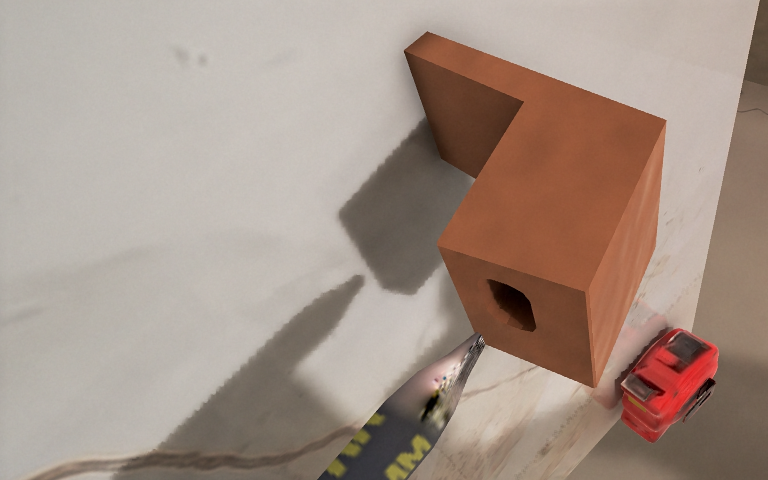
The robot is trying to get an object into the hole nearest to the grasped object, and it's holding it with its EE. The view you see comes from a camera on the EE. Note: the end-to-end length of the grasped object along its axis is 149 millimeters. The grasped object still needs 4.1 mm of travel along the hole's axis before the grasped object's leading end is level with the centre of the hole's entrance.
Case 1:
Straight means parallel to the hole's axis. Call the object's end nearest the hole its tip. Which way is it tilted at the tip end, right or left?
right
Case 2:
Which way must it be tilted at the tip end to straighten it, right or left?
left
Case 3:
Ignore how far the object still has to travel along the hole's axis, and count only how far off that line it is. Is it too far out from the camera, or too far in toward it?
Too far out from the camera, 8.4 mm.
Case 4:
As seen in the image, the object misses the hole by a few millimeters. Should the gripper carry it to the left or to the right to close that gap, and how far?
To the right, 1.2 mm
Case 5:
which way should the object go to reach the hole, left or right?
right
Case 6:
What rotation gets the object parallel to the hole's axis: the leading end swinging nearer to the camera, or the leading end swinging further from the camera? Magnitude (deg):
Further, 4°
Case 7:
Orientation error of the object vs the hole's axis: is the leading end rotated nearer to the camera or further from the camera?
Nearer
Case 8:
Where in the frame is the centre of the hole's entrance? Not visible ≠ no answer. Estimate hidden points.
(507, 306)
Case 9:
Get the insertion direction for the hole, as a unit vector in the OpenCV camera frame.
[0.52, -0.77, 0.38]
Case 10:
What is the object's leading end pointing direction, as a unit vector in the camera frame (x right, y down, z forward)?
[0.67, -0.69, 0.26]
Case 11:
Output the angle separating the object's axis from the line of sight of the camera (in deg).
76°
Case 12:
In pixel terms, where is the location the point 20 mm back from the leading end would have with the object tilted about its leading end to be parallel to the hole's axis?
(425, 443)
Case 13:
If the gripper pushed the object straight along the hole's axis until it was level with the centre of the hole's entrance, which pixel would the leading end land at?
(491, 319)
